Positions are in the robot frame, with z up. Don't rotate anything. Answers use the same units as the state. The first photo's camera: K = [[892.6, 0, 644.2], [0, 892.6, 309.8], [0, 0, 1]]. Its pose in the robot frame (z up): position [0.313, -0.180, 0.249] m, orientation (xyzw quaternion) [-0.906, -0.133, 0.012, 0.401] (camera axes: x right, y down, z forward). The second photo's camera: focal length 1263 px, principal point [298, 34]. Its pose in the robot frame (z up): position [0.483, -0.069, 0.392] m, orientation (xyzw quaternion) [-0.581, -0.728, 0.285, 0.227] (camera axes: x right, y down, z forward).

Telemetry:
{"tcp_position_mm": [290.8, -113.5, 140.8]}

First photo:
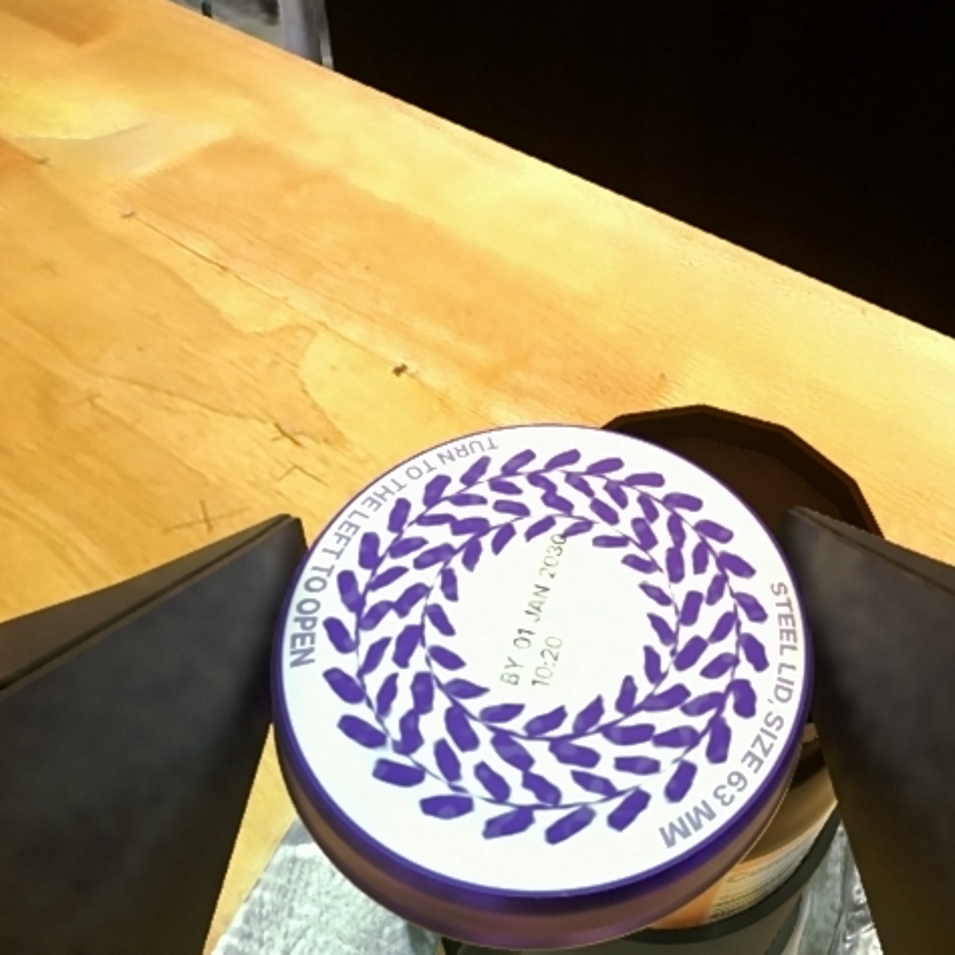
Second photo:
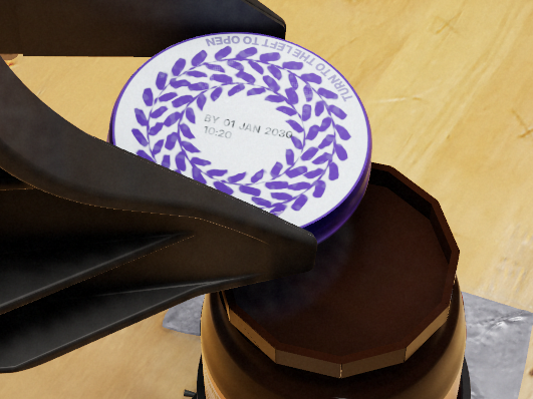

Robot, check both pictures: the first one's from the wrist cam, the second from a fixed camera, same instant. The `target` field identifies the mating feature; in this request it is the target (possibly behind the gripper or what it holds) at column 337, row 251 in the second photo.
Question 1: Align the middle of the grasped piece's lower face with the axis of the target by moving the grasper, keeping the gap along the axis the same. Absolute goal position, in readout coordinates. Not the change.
[307.4, -84.5, 140.8]
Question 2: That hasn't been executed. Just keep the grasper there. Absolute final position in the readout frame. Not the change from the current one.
[290.8, -113.5, 140.8]
